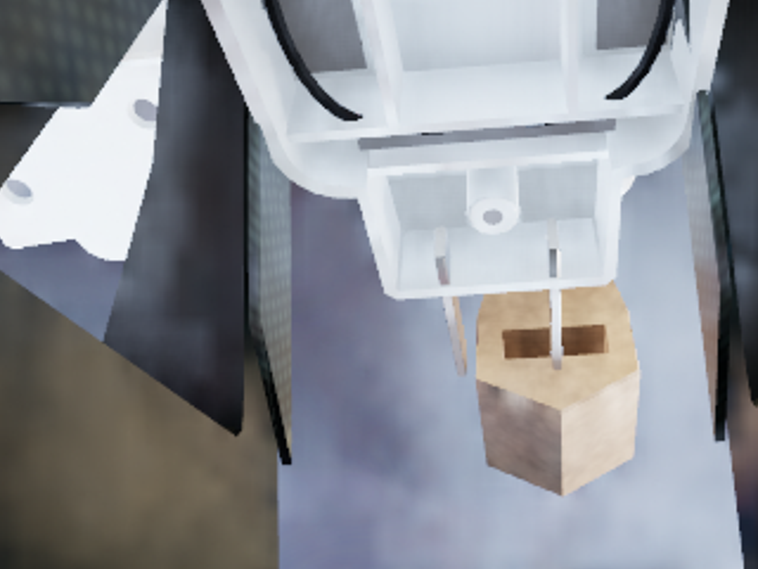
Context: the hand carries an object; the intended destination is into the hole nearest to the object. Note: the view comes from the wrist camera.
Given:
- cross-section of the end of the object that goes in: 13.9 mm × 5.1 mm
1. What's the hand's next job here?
Tilt the object's back end 7° away from the camera, pivoting on its leading end. Shift the object 6.3 mm right and 3.8 mm away from the camera. Then slide it straight in.

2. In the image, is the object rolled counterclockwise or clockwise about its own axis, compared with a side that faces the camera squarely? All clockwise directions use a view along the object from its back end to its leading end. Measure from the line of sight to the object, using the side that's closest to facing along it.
clockwise
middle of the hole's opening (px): (554, 341)
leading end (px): (509, 359)
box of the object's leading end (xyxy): [457, 341, 562, 378]
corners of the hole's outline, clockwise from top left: (501, 330), (605, 324), (610, 353), (502, 359)
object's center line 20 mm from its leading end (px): (497, 252)
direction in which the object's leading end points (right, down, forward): [0.07, 0.61, 0.79]
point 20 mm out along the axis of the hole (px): (551, 222)
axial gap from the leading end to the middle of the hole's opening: 1.0 mm
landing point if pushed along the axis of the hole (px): (509, 364)
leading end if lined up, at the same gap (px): (554, 336)
